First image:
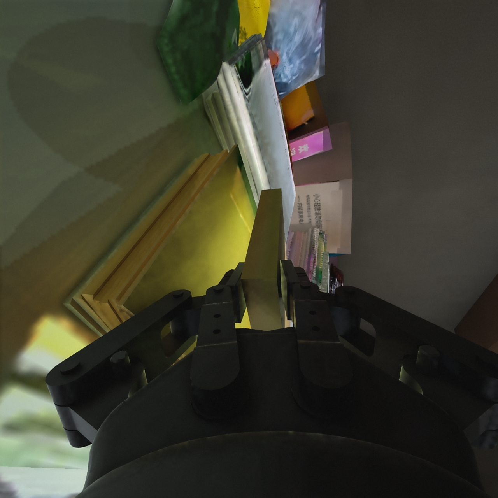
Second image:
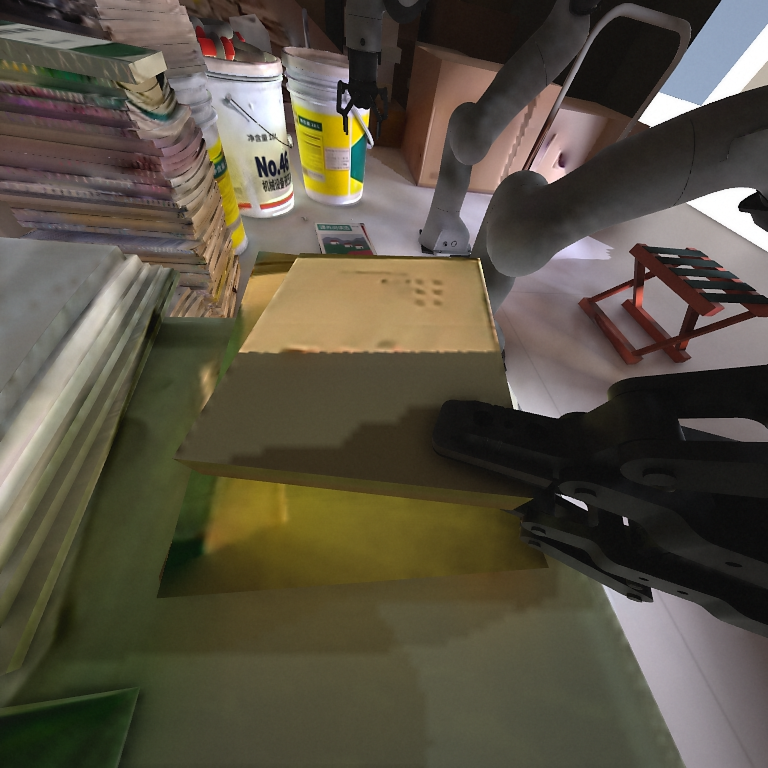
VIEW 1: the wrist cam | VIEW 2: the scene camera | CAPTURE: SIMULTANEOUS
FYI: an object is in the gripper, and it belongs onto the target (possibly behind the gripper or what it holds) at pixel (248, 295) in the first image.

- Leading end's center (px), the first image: (265, 297)
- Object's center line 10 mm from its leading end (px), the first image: (276, 297)
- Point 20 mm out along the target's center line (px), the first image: (267, 296)
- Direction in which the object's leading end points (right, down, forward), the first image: [-0.98, 0.05, 0.19]
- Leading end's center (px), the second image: (373, 351)
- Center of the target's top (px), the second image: (359, 361)
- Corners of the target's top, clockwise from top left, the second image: (258, 251), (443, 266), (548, 565), (133, 617)
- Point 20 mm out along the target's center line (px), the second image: (361, 341)
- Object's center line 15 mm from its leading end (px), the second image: (372, 332)
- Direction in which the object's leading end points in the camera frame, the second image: [0.03, 0.61, 0.79]
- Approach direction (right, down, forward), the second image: [-0.14, 0.54, 0.83]
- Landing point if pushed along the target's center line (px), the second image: (370, 372)
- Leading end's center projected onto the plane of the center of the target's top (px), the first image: (244, 296)

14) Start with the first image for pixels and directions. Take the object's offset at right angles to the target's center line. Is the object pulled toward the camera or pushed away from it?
pulled

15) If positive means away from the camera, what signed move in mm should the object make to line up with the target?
+11.3 mm

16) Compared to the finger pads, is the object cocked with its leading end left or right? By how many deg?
Left, 82°

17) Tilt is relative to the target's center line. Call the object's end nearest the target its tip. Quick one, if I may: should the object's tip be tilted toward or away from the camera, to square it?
Away

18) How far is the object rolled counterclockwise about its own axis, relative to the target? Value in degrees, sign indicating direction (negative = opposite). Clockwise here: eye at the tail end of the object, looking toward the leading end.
-11
